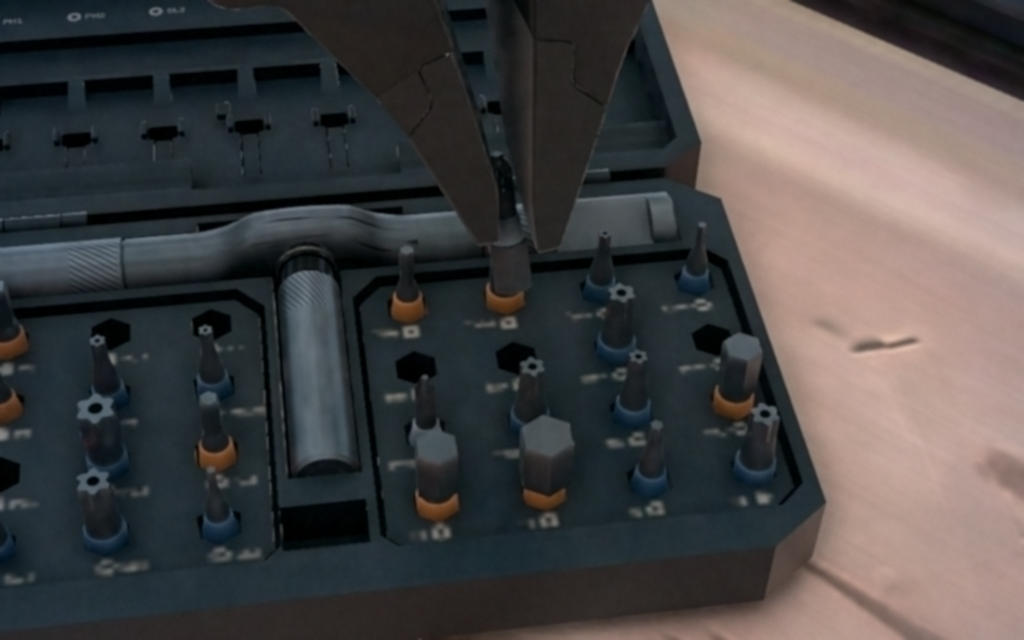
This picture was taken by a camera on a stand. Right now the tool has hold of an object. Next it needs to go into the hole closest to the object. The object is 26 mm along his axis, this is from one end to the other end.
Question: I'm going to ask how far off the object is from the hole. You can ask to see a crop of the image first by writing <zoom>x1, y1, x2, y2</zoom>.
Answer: <zoom>320, 100, 640, 420</zoom>
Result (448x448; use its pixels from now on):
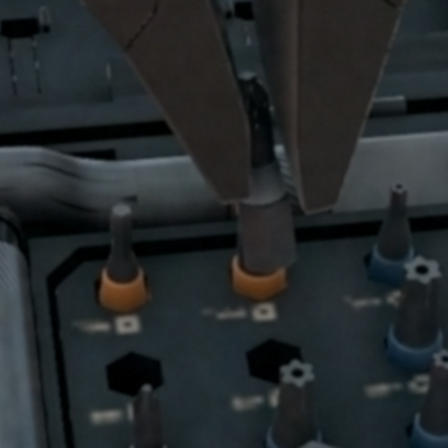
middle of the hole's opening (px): (275, 361)
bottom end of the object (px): (270, 260)
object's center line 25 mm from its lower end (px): (247, 79)
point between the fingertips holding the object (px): (265, 190)
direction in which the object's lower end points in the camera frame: [0.11, 0.84, 0.53]
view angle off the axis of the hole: 42°
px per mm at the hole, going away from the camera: 5.8
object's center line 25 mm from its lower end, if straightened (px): (275, 108)
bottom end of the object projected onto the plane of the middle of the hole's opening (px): (267, 343)

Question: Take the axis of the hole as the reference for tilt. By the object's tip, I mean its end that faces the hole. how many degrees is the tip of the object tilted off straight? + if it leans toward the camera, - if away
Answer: +14°

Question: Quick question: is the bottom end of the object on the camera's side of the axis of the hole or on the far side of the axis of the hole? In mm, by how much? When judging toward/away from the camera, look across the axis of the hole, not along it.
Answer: far side, 3 mm

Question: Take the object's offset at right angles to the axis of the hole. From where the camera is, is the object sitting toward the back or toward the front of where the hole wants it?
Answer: back

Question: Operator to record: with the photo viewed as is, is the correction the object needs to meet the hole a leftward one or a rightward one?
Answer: Rightward

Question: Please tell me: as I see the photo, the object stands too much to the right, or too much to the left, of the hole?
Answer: Too much to the left

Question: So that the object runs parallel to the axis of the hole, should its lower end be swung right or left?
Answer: left
